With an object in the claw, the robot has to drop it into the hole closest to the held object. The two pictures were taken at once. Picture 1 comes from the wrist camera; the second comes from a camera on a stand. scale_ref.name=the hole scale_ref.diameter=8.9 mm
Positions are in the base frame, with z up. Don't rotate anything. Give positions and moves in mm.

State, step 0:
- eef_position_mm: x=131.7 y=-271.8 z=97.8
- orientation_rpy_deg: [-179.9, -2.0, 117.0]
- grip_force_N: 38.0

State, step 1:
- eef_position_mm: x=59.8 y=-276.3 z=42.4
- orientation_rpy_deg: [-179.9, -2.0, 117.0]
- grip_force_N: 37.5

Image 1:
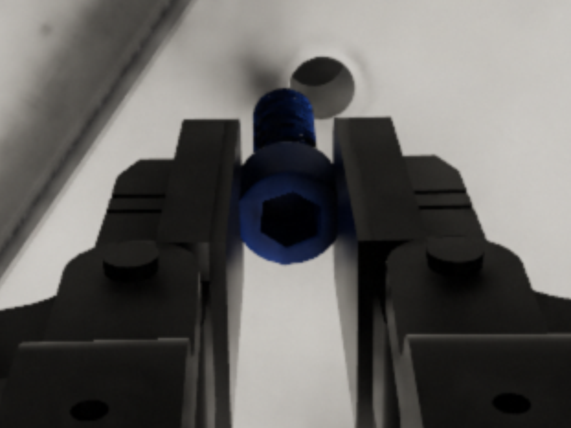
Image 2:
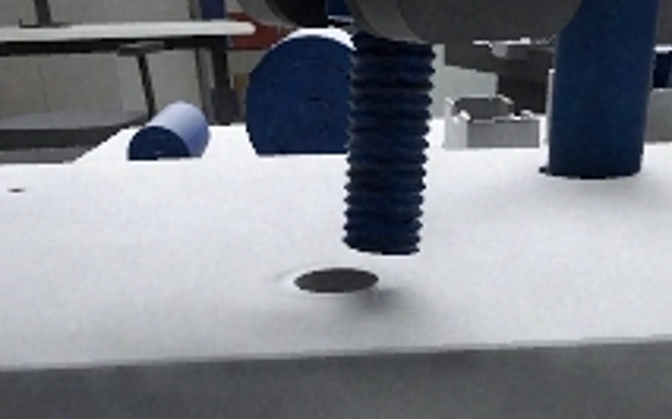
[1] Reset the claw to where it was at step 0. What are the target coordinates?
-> x=131.7 y=-271.8 z=97.8
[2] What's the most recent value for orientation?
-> [-179.9, -2.0, 117.0]
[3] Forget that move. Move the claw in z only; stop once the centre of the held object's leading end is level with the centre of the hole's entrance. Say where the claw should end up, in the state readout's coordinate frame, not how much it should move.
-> x=59.8 y=-276.3 z=38.3
